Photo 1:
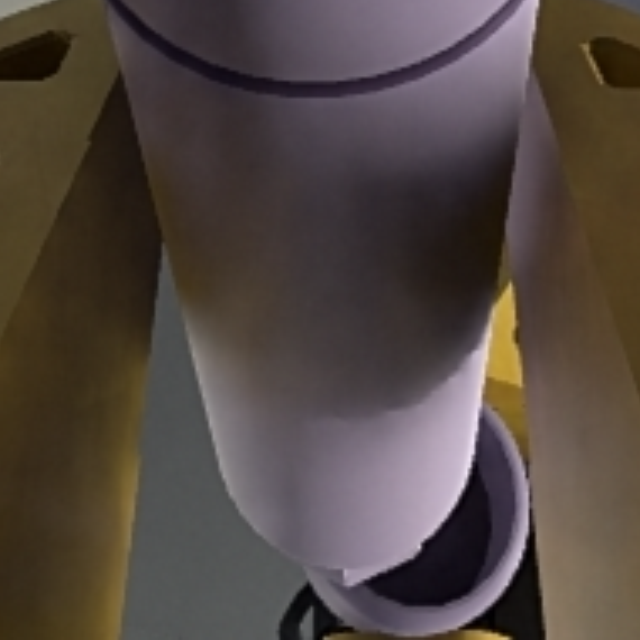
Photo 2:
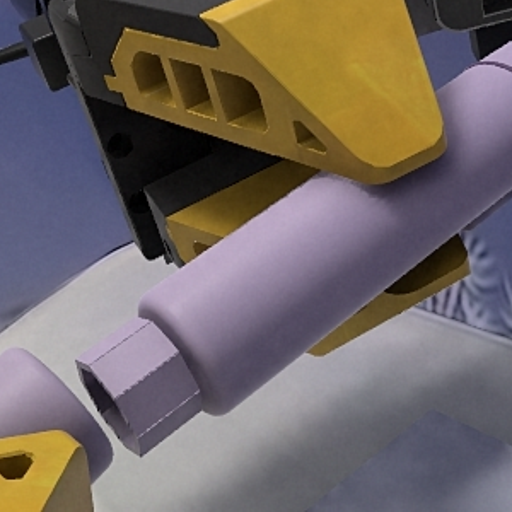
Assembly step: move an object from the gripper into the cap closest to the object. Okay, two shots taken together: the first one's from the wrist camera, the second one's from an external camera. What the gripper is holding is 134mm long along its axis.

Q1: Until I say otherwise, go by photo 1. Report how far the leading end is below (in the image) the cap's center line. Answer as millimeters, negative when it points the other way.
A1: 0
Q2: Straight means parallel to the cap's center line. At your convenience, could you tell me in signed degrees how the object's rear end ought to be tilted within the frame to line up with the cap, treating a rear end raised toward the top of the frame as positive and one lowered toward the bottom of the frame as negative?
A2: -5.6°
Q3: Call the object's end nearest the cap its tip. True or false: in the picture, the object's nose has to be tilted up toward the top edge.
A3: True
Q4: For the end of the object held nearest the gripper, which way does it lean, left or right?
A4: left
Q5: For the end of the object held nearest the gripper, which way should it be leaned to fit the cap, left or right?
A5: right
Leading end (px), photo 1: (347,478)
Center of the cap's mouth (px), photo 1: (417,490)
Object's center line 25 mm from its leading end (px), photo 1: (342,379)
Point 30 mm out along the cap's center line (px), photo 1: (475,415)
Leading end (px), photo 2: (107,407)
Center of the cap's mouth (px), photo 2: (64,399)
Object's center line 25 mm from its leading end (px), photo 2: (237,311)
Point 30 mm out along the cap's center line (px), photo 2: (208,257)
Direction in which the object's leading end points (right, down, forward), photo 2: [-0.79, 0.47, -0.39]
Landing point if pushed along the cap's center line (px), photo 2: (85,429)
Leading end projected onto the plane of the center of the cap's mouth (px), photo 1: (342,488)
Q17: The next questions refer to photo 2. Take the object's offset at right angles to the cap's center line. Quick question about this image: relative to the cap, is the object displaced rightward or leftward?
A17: It's displaced rightward.
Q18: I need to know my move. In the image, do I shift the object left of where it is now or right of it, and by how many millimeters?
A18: Left of it, 5 mm
